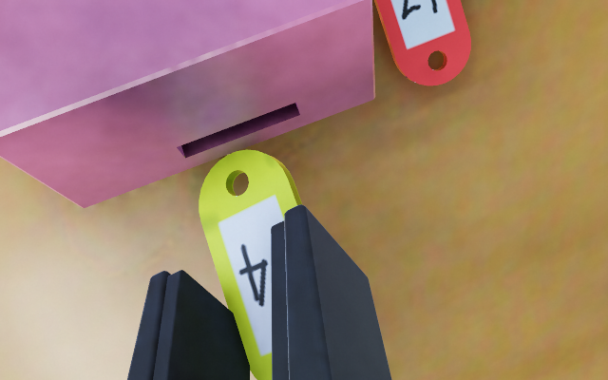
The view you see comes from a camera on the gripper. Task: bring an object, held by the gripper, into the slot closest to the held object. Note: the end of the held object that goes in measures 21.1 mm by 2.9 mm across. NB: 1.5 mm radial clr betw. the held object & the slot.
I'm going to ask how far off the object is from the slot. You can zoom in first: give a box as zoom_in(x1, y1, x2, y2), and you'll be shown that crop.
zoom_in(130, 10, 370, 250)
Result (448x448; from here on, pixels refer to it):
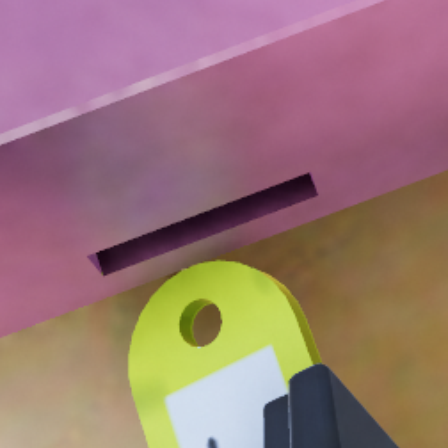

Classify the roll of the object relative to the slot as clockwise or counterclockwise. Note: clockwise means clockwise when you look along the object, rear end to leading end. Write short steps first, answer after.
Across its leading end, its midline runs from (150, 293) to (228, 251)
Matched to the slot, that would run from (144, 289) to (234, 256)
So it's rolled about 19° counterclockwise
Answer: counterclockwise

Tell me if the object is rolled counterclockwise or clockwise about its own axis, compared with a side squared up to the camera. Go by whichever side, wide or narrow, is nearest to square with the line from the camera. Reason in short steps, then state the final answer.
Across its leading end, its midline runs from (150, 293) to (228, 251)
Square to the camera, that would run from (143, 287) to (234, 257)
So it's rolled about 25° counterclockwise
Answer: counterclockwise

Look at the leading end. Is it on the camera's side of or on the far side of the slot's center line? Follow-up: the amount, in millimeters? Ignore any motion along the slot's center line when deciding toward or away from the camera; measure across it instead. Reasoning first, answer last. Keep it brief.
Leading end at (189, 272), slot at (204, 225)
Gap along the axis ≈ 0.1 mm
Pushed straight in, it lands at (189, 272)
Its miss has a component of 39.5 px away from the camera
Scale that way ≈ 3.83 px/mm
Offset = 39.5 / 3.83 = 10.3 mm
Answer: 10.3 mm to the far side

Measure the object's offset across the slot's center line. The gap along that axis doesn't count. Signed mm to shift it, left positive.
-3.2 mm

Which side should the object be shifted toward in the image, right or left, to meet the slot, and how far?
Right, 3.2 mm

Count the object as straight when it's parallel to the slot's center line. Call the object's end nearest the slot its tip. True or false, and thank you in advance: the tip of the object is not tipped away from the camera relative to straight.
True

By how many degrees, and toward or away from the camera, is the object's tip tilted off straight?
2 degrees, toward the camera.
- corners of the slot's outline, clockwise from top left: (86, 256), (311, 171), (318, 195), (103, 276)
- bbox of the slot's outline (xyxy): [86, 171, 318, 276]
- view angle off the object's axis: 68°
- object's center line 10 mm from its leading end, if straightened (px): (216, 353)
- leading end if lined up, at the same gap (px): (205, 225)
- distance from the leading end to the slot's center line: 10.8 mm
